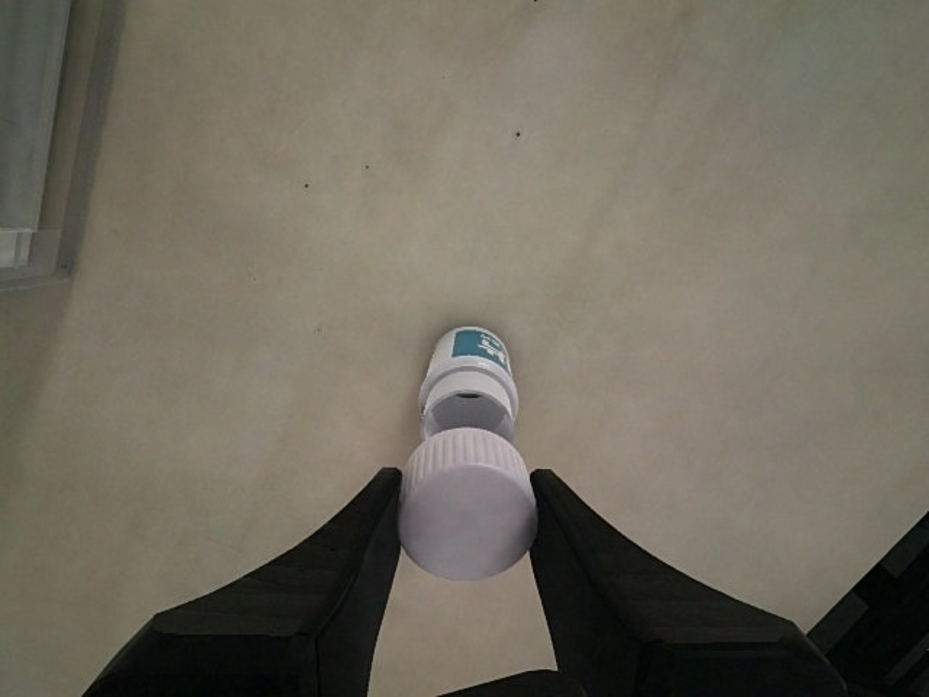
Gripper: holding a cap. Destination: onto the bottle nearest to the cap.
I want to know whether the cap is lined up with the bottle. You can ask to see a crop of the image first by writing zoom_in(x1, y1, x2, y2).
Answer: zoom_in(320, 350, 580, 610)
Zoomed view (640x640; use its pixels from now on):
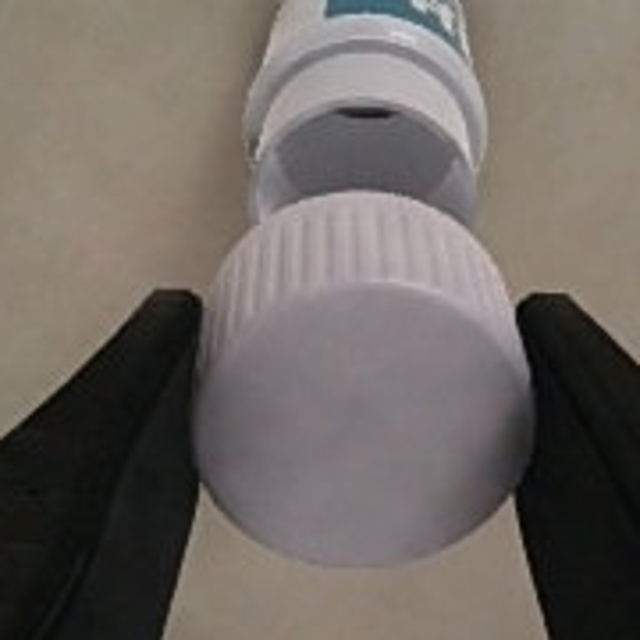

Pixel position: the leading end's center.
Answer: (356, 327)

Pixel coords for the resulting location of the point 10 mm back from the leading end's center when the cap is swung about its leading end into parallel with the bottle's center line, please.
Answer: (354, 384)

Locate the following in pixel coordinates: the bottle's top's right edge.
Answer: (478, 209)

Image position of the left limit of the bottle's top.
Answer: (247, 199)

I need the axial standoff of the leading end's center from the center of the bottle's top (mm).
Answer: 19.6

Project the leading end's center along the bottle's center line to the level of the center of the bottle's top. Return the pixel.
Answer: (360, 238)

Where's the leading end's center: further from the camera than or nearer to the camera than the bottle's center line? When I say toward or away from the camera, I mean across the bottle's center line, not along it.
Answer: Further

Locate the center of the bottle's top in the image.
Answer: (362, 204)

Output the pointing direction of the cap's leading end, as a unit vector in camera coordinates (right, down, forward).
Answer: [-0.04, -0.28, 0.96]

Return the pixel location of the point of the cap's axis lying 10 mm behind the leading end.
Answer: (360, 382)

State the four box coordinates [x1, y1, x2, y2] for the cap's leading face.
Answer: [203, 188, 508, 454]

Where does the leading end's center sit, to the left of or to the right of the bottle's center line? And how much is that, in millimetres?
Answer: 0.1 mm left

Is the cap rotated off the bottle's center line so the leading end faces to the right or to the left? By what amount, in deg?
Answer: 4° left

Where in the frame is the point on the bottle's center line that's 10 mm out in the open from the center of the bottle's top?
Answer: (361, 244)

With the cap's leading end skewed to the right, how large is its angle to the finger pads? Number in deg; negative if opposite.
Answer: -2

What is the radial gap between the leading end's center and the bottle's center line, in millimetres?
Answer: 5.2
